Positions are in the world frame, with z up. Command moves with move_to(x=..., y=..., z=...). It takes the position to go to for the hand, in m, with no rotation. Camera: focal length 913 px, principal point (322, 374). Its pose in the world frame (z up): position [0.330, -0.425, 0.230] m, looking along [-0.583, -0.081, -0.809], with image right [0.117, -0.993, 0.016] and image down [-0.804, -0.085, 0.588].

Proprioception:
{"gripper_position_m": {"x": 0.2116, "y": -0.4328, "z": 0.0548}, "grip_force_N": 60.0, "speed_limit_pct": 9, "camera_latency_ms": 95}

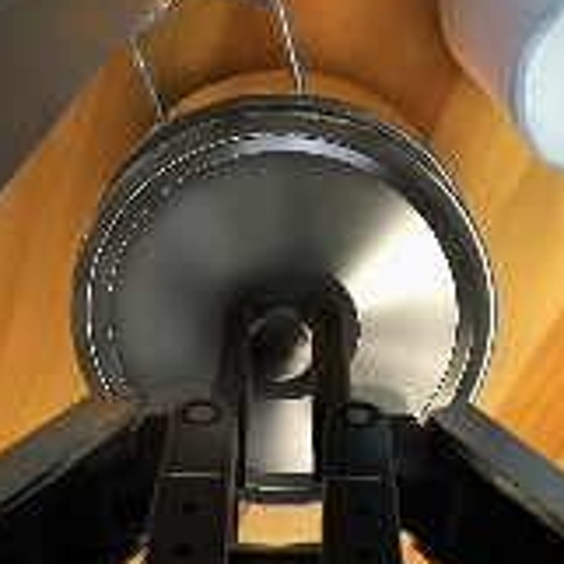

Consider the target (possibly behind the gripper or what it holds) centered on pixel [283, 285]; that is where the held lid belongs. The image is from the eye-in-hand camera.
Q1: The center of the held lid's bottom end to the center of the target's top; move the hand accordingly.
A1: move_to(x=0.2119, y=-0.4323, z=0.0371)
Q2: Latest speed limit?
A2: 9%
